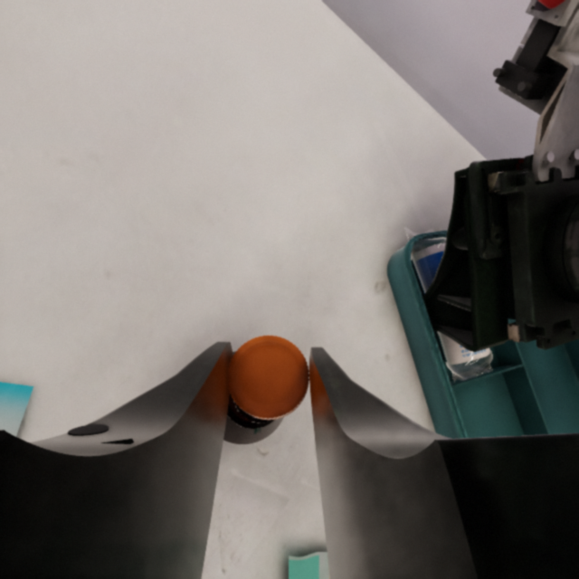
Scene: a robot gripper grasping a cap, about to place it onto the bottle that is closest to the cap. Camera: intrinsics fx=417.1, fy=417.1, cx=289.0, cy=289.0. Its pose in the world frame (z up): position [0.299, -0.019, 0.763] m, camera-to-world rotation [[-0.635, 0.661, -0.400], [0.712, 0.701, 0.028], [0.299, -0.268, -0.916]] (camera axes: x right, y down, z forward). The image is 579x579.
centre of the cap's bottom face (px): (269, 379)
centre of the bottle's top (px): (262, 393)
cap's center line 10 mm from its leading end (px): (268, 377)
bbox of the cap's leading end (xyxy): [231, 341, 308, 419]
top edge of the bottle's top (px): (262, 364)
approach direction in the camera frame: [-0.30, 0.27, 0.92]
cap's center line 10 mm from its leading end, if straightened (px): (277, 377)
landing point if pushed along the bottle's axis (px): (258, 382)
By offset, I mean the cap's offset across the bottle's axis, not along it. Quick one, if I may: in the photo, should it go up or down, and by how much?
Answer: Down, 4.2 mm
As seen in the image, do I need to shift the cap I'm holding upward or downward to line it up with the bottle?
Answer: downward
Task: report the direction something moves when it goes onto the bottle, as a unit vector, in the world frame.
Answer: [0.00, 0.00, -1.00]
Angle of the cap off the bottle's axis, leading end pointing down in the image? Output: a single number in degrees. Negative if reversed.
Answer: 0.9
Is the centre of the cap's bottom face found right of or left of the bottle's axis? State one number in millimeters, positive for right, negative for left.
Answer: -1.6
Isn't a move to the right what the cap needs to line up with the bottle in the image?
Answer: Yes
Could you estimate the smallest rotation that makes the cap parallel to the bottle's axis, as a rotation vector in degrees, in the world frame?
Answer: [-13, -11, 0]
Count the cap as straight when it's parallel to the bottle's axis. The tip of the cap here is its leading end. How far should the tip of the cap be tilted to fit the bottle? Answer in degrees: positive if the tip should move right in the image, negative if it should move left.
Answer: -17.0°
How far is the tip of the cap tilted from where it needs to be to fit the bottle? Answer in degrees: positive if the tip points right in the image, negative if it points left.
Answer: +17.0°
